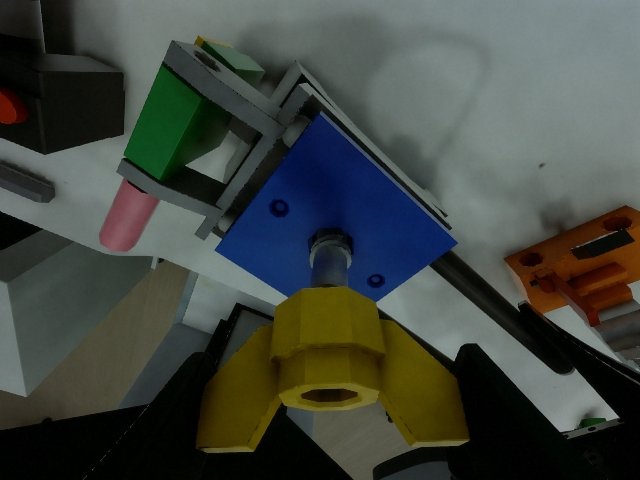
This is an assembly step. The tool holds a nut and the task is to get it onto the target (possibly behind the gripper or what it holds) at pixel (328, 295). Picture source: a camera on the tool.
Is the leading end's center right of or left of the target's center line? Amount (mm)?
left, 0.3 mm
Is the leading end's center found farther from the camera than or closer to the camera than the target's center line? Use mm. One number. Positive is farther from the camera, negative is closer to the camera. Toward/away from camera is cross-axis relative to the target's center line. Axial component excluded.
-2.9
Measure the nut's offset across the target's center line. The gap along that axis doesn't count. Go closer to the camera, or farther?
Farther.
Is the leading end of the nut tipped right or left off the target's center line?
left
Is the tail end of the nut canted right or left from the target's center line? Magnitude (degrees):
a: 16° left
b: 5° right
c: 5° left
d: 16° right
b
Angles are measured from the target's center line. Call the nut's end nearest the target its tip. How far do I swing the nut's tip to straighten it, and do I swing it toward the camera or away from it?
14°, away from the camera
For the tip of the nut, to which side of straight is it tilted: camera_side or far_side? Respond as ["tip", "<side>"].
["tip", "camera_side"]
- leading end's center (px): (326, 313)
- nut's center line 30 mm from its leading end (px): (329, 411)
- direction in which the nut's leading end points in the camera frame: [-0.02, -0.71, 0.70]
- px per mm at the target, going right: 2.5
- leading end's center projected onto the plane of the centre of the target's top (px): (327, 289)
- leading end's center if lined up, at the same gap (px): (326, 319)
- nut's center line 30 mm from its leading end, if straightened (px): (320, 400)
